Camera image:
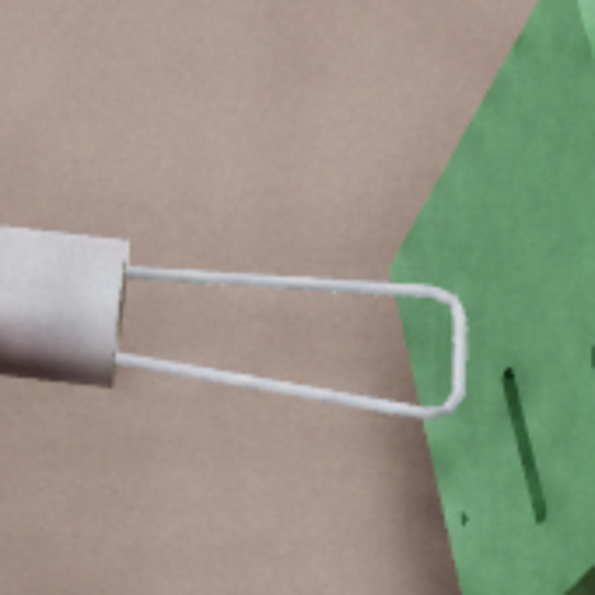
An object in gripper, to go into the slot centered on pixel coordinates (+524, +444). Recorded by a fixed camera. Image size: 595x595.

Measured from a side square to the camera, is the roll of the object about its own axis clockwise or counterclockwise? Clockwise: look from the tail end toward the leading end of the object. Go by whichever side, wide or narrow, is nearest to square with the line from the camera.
Counterclockwise

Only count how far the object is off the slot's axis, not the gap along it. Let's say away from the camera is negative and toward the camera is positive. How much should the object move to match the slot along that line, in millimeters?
+6.6 mm

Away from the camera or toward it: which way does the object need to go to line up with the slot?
toward

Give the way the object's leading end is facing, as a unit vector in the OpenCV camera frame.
[0.99, 0.10, 0.03]

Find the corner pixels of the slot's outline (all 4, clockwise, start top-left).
(510, 362), (548, 516), (537, 528), (500, 376)

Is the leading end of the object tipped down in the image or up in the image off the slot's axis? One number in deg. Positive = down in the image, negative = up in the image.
7.2

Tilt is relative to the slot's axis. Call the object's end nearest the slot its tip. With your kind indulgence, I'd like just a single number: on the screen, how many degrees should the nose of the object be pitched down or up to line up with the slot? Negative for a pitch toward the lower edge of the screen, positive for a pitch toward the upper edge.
+7.2°

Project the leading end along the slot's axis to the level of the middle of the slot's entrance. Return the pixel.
(488, 355)

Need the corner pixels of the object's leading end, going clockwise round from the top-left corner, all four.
(469, 295), (465, 412), (462, 418), (466, 301)

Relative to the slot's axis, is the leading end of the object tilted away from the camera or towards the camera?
Towards

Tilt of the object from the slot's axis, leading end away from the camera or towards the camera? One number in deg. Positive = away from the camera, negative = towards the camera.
-15.4

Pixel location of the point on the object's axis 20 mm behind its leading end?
(224, 329)

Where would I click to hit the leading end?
(466, 356)
